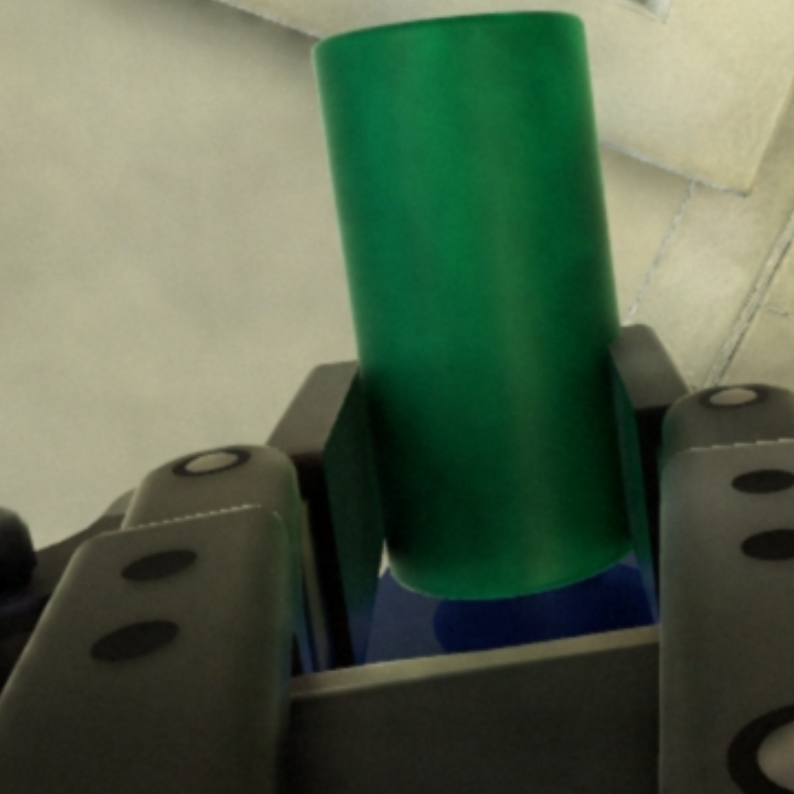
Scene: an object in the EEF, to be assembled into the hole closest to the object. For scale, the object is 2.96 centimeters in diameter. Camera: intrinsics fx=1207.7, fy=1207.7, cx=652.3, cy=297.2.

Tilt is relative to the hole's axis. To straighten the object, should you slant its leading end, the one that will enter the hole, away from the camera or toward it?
away
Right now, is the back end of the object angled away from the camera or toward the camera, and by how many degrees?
Away from the camera, 6 degrees
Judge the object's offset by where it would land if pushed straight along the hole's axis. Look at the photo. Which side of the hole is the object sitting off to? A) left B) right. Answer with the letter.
A
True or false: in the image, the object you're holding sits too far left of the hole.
True
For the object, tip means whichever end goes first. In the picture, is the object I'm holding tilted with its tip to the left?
No
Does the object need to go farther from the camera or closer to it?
Farther from the camera, by 5.6 mm.
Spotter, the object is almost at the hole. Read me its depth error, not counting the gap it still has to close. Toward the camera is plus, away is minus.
+5.6 mm
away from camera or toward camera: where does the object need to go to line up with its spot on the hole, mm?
away from camera, 5.6 mm
